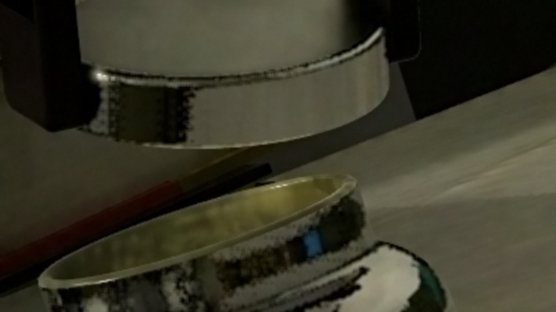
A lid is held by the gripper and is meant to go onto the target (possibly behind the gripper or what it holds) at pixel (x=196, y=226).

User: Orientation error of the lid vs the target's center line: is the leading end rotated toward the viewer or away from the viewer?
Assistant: Away

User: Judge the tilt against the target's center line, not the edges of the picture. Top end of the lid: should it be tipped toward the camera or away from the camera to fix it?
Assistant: away

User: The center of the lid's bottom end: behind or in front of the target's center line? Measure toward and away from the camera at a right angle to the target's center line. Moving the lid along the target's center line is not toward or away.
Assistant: Behind

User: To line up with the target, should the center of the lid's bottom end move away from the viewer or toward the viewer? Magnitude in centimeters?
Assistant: Toward, 1.41 cm
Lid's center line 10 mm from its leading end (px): [216, 39]
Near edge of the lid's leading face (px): [229, 148]
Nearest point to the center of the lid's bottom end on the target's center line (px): [160, 118]

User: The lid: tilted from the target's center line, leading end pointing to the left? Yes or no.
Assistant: Yes

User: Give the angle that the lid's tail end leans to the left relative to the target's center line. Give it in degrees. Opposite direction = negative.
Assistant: -13.9
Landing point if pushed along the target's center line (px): [254, 197]
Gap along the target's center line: 2.09 cm
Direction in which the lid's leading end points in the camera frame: [0.00, 0.92, 0.40]
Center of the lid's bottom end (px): [219, 90]
